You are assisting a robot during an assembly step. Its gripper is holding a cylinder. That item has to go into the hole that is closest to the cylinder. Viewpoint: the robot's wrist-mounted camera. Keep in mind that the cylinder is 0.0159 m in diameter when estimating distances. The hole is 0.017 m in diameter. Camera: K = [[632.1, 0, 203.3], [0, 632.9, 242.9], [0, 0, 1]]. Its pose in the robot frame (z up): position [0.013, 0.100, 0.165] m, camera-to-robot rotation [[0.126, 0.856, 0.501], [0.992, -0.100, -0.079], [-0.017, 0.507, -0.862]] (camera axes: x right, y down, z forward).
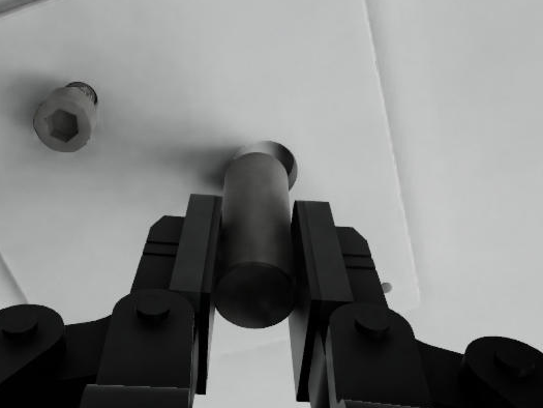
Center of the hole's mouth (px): [263, 172]
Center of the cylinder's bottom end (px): [256, 180]
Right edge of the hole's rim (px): [297, 167]
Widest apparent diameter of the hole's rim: 67 px
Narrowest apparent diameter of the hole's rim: 61 px
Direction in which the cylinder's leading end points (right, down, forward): [0.08, -0.54, 0.84]
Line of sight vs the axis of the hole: 24.4 deg
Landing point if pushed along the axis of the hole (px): [255, 174]
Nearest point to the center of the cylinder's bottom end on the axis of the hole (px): [264, 177]
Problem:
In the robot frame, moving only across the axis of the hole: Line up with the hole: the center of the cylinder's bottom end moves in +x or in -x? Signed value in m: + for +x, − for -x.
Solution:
-0.0004
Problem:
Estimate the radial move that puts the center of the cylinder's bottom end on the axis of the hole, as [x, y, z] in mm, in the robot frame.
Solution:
[-0.4, 2.1, 0.0]
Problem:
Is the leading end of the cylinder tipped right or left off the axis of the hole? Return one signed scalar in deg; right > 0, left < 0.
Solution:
3.7
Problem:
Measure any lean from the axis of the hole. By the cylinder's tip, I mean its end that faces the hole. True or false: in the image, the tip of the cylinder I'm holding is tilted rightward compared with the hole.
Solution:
True
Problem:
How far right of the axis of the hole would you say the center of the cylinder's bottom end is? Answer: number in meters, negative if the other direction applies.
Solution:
-0.0021
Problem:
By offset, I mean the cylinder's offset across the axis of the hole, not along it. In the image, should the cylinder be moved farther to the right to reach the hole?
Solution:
Yes
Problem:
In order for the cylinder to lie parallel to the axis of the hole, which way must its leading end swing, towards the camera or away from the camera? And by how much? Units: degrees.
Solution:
1.4 deg away
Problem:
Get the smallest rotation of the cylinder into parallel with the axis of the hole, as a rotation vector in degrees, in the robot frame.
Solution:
[-4, -2, 0]
